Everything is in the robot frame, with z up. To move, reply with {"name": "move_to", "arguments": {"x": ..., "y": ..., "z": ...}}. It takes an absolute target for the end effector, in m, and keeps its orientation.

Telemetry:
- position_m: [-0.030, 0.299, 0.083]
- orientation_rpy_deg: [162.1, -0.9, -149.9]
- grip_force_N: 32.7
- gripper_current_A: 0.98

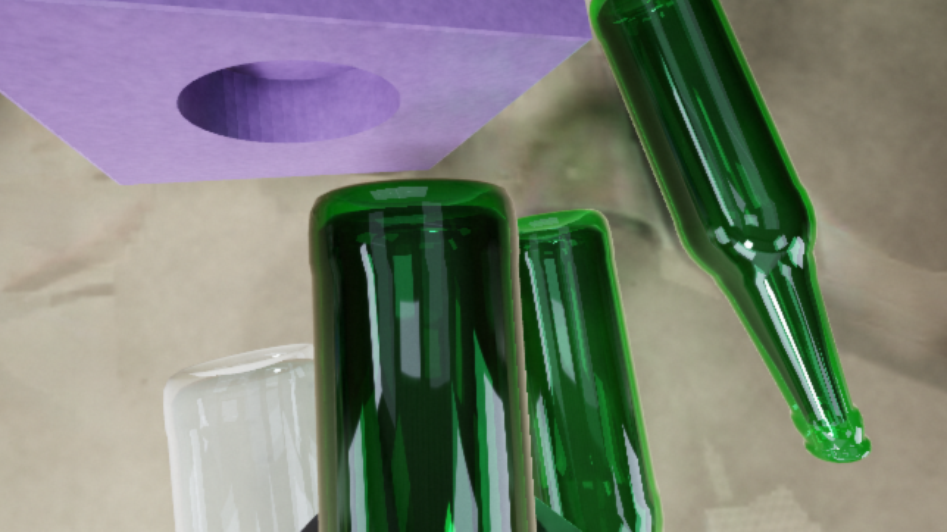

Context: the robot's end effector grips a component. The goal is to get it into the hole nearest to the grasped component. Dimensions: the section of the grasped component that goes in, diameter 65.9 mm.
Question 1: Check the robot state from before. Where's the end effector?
[-0.030, 0.299, 0.083]
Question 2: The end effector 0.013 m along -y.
{"name": "move_to", "arguments": {"x": -0.030, "y": 0.286, "z": 0.083}}
